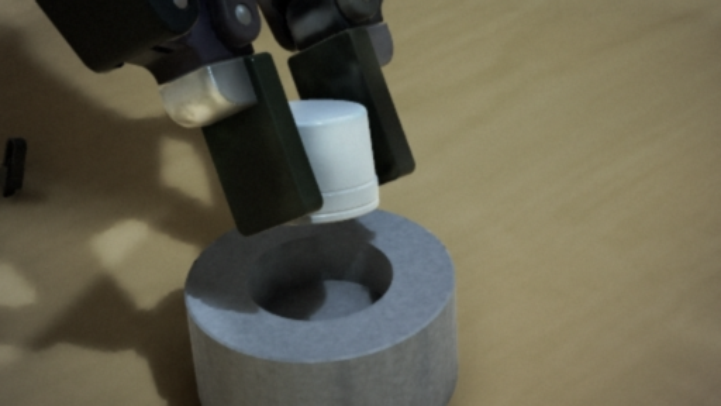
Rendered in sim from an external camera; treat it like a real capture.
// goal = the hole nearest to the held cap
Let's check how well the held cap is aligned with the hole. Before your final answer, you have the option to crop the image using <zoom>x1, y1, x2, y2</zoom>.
<zoom>130, 16, 520, 406</zoom>
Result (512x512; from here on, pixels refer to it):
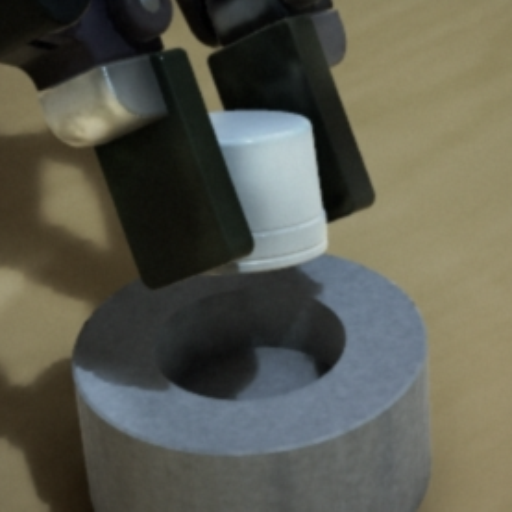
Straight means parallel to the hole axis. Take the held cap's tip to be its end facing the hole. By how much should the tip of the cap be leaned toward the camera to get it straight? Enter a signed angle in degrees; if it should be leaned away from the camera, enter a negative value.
-19°
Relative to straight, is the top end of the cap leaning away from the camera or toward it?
It leans 19 degrees away from the camera.
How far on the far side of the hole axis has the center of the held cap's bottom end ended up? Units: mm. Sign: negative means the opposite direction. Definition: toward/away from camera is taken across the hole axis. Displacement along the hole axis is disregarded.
-2
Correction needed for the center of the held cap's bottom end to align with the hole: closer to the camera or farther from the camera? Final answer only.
Farther
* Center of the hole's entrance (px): (249, 342)
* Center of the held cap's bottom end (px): (236, 252)
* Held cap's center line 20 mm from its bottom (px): (229, 142)
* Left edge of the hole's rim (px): (152, 350)
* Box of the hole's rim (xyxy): [152, 288, 345, 400]
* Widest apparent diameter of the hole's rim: 194 px
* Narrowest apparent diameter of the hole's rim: 111 px
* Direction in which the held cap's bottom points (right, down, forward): [0.05, 0.97, 0.24]
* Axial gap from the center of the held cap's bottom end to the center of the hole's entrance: 21 mm
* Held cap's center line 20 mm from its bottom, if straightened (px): (227, 155)
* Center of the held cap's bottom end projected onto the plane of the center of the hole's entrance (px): (245, 349)
